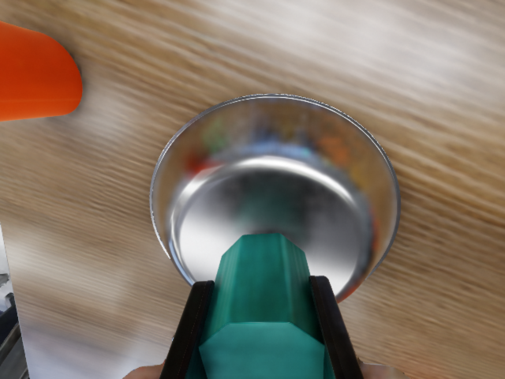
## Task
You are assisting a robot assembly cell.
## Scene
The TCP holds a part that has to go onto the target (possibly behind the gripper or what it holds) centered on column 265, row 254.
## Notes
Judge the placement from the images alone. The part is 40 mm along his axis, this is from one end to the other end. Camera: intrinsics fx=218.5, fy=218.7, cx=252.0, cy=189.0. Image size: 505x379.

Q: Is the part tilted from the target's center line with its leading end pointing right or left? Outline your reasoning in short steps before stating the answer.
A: Leading end at (263,267)
30 mm back along its center line: (263,331)
If it were straight, that would be at (258,333)
The difference has a component of 4.5 px right
At about 3.02 px/mm, that's 4.5 / 3.02 = 1.5 mm
Its tail end leans asin(1.5 / 30) = 3° that way, so its leading end points left
So: Left
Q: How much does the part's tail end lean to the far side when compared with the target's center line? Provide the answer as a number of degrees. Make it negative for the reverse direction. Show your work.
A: Leading end at (263,267)
30 mm back along its center line: (263,331)
If it were straight, that would be at (258,333)
The difference has a component of 1.8 px to the near side
At about 1.94 px/mm, that's 1.8 / 1.94 = 0.9 mm
Its tail end leans asin(0.9 / 30) = 2° that way, so its leading end points to the far side
So: -2
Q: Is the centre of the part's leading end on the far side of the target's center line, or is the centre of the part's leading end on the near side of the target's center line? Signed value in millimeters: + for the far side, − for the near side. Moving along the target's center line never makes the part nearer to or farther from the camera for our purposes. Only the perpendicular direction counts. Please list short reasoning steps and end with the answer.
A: Leading end at (263,267), target at (265,254)
Gap along the axis ≈ 3.0 mm
Pushed straight on, it lands at (264,262)
Its miss has a component of 8.5 px to the far side
Scale that way ≈ 1.68 px/mm
Offset = 8.5 / 1.68 = 5.1 mm
So: 5.1
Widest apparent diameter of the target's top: 201 px
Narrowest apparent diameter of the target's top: 161 px
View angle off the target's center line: 40 degrees
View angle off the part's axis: 42 degrees
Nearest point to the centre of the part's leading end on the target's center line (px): (265,259)
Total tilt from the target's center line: 3 degrees
